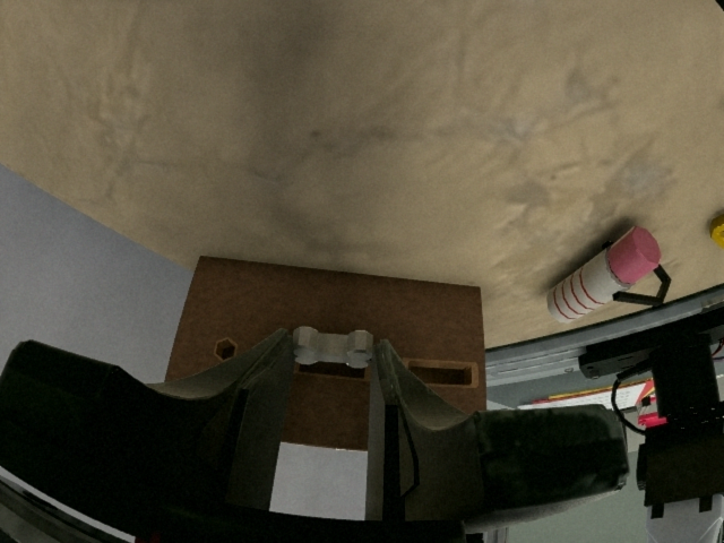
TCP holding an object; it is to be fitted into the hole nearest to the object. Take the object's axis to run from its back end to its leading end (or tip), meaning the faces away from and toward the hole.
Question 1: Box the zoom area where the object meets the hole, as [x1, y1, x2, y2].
[240, 300, 390, 450]
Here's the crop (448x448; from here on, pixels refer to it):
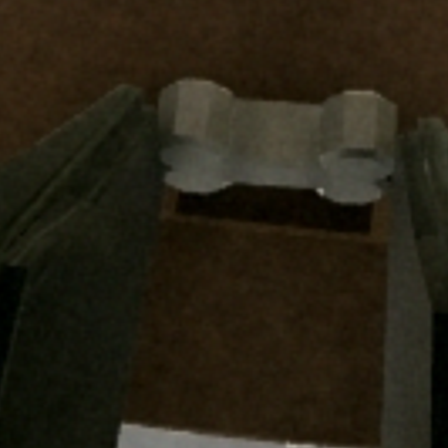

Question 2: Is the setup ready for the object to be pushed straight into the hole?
No. Tilt the object's back end 8.8 degrees toward the bottom of the picture, pivoting on its leading end. Then slide it straight in.

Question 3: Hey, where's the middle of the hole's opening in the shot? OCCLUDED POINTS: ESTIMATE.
[275, 192]

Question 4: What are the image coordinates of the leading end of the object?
[275, 169]

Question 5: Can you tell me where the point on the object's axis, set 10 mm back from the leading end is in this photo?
[275, 139]

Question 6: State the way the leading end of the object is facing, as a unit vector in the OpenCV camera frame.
[-0.08, 0.62, 0.78]

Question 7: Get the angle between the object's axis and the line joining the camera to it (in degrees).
24.3

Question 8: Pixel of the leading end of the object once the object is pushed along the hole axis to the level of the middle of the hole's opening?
[274, 194]
